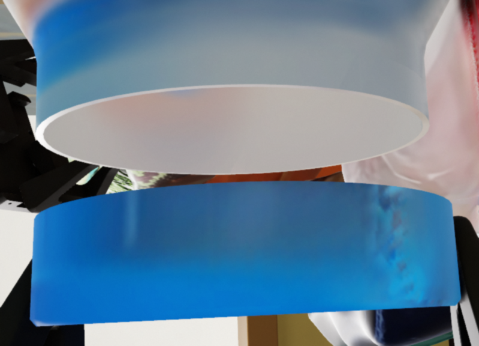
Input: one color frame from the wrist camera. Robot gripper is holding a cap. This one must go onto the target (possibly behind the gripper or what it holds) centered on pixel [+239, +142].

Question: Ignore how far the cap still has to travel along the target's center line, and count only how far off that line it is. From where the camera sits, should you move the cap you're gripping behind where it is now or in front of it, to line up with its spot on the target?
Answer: In front
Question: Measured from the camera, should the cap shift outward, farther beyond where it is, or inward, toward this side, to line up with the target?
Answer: Inward
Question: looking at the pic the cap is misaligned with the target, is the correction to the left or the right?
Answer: to the left
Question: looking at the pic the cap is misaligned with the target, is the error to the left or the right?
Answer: to the right
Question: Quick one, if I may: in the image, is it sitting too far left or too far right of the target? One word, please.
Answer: right
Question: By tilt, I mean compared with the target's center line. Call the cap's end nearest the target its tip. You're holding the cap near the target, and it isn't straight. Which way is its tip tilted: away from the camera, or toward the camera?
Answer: away
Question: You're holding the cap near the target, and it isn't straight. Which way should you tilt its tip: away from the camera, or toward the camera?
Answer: toward
